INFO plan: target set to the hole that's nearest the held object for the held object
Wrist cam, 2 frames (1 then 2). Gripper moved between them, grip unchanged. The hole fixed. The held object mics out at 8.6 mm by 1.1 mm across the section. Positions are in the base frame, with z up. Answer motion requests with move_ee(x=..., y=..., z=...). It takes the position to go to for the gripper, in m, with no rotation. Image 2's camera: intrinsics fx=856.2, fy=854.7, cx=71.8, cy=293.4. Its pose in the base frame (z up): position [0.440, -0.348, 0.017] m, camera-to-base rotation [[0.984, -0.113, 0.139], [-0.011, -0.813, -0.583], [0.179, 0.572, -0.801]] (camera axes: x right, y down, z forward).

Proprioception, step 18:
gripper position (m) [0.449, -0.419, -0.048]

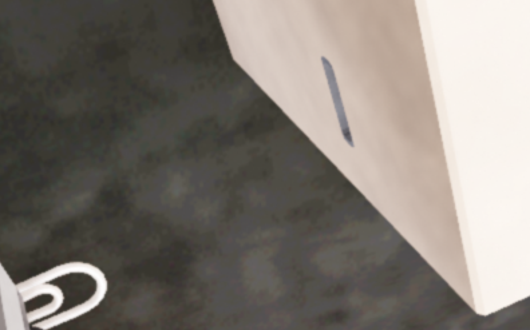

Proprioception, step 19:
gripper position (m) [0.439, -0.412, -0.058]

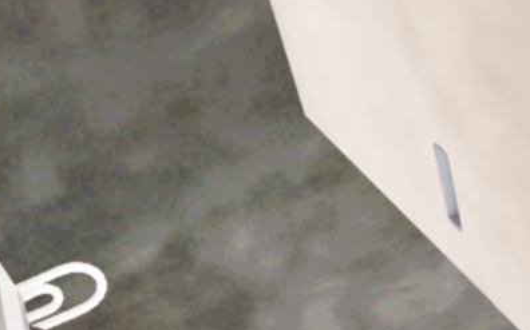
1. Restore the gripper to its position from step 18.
move_ee(x=0.449, y=-0.419, z=-0.048)
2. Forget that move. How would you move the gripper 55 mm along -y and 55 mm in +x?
move_ee(x=0.494, y=-0.467, z=-0.058)
